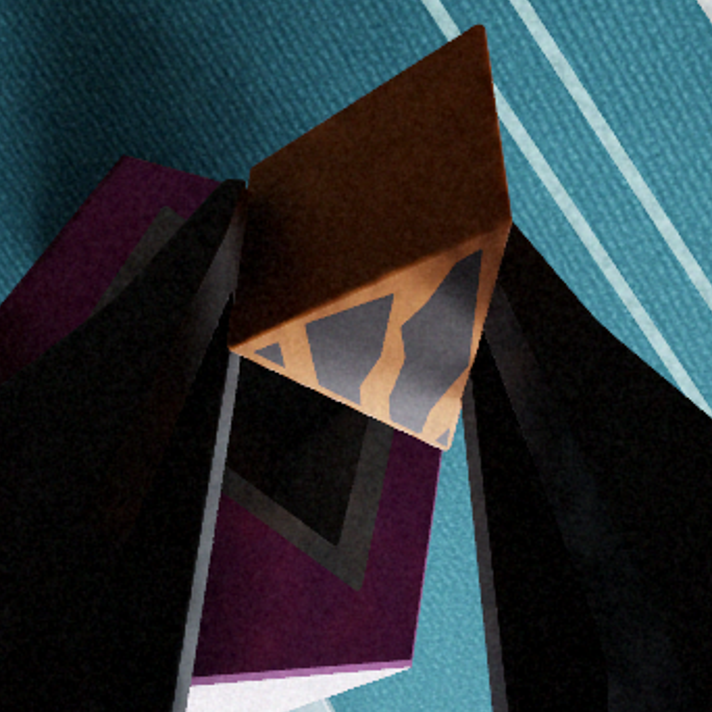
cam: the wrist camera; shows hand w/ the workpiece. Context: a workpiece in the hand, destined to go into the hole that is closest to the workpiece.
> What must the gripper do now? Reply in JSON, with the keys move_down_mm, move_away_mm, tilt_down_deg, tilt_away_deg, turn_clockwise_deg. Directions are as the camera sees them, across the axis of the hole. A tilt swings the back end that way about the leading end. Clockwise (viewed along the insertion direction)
{"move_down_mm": -0.1, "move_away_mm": -4.1, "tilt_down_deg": -10, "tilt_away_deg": -2, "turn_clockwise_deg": 20}

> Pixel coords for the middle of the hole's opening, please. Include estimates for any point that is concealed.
(252, 379)

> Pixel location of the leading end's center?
(346, 309)

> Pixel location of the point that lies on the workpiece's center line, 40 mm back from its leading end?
(592, 202)

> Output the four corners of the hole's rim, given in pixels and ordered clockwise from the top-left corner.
(180, 235), (376, 387), (337, 548), (97, 370)

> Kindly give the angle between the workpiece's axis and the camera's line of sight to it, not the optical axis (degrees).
51°

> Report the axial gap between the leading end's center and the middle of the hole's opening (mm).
20 mm

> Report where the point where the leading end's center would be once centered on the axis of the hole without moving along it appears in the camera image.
(330, 320)

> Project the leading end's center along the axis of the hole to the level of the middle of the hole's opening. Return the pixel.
(269, 368)
